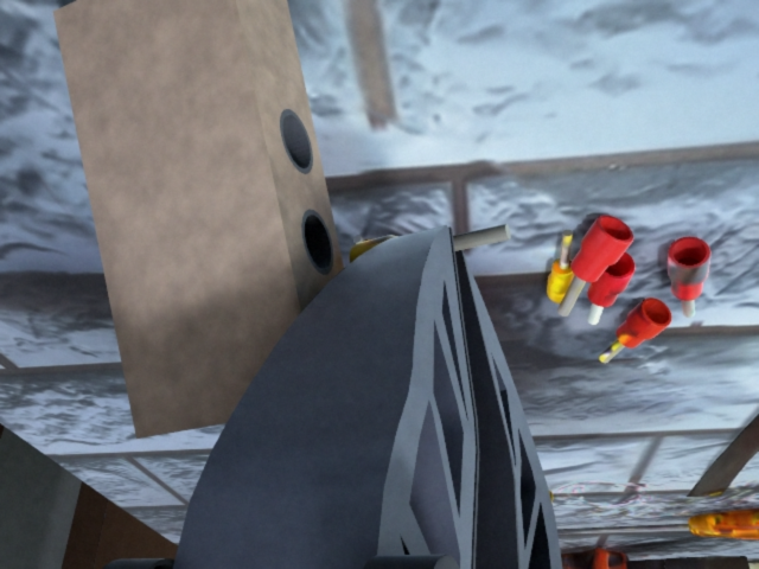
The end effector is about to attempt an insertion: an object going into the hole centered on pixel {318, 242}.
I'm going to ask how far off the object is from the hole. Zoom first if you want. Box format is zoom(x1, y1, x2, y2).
zoom(250, 70, 590, 410)
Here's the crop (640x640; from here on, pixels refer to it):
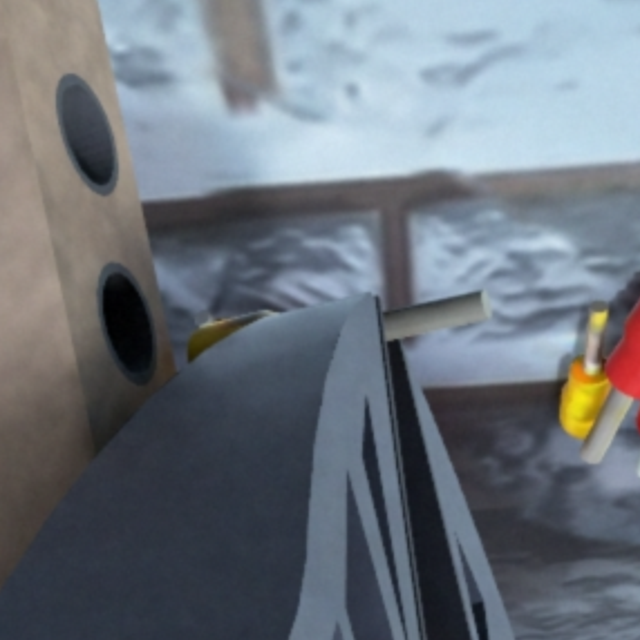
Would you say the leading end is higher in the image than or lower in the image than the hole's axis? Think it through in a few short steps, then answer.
Leading end at (208, 368), hole at (128, 323)
Gap along the axis ≈ 2.8 mm
Pushed straight in, it lands at (181, 374)
Its miss has a component of 62.5 px toward the bottom of the picture
Scale that way ≈ 10.89 px/mm
Offset = 62.5 / 10.89 = 5.7 mm
Final answer: lower
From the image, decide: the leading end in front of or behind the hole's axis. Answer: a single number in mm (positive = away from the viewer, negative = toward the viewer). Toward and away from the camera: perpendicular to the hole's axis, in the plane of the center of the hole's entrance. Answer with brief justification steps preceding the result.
Leading end at (208, 368), hole at (128, 323)
Gap along the axis ≈ 2.8 mm
Pushed straight in, it lands at (181, 374)
Its miss has a component of 38.7 px away from the viewer
Scale that way ≈ 4.3 px/mm
Offset = 38.7 / 4.3 = 9.0 mm
Final answer: +9.0
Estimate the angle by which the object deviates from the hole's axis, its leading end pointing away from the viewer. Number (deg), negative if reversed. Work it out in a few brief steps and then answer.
If it were straight, the object would be seen about 69° from end-on
It's seen about 62° from end-on
Its back end leans 69 - 62 = 7° toward the viewer, so its leading end points away from the viewer
Final answer: +7
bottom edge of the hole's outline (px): (141, 375)
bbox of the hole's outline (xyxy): [102, 272, 152, 375]
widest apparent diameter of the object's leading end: 84 px
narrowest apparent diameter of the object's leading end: 39 px
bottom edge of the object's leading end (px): (218, 409)
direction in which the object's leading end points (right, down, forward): [-0.87, 0.20, 0.45]
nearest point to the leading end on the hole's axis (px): (156, 316)
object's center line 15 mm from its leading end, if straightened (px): (358, 331)
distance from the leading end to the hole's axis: 10.7 mm
